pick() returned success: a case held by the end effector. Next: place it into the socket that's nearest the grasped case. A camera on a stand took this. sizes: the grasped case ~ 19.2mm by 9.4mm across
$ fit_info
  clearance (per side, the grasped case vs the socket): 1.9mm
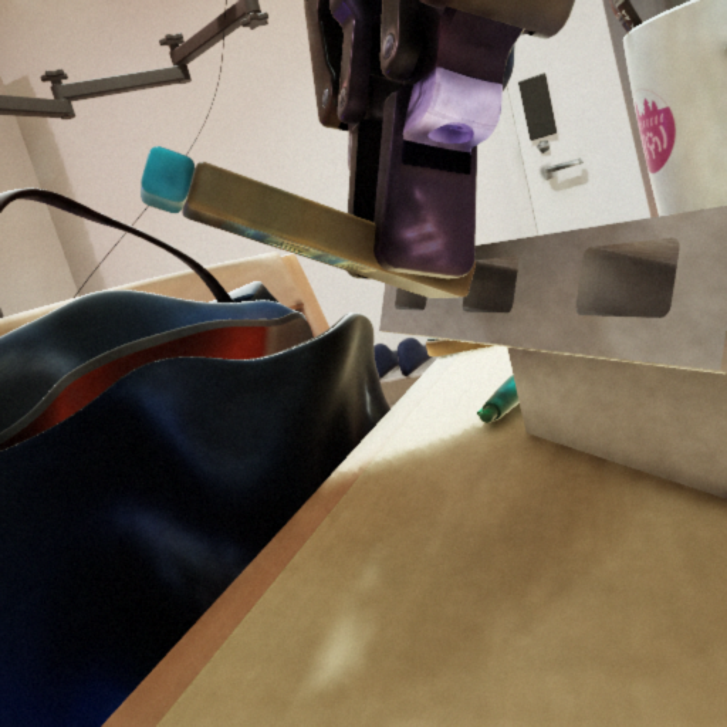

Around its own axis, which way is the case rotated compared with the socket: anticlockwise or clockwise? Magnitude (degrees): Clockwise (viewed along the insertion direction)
anticlockwise, 1 deg
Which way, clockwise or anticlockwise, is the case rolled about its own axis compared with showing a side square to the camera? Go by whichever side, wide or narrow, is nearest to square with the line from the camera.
anticlockwise
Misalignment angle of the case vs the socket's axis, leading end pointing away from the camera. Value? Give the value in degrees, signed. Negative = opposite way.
-2
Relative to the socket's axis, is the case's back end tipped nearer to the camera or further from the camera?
further
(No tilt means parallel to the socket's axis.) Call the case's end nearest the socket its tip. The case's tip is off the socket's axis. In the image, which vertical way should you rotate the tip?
Up
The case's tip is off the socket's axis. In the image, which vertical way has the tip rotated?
Down
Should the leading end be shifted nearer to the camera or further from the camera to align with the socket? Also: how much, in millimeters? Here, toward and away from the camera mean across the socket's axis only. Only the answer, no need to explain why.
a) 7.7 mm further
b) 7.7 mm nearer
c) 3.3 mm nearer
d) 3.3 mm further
c
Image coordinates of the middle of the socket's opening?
(488, 285)
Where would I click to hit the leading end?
(454, 280)
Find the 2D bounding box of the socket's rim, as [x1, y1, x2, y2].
[461, 255, 519, 313]
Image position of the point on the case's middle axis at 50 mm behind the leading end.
(258, 213)
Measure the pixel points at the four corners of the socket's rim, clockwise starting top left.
(468, 261), (519, 255), (511, 313), (461, 311)
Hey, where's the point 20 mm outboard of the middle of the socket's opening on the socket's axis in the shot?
(415, 273)
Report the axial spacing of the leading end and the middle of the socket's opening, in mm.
7.6 mm
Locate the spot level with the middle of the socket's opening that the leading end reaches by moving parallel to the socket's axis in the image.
(481, 285)
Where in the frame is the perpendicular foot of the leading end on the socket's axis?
(461, 281)
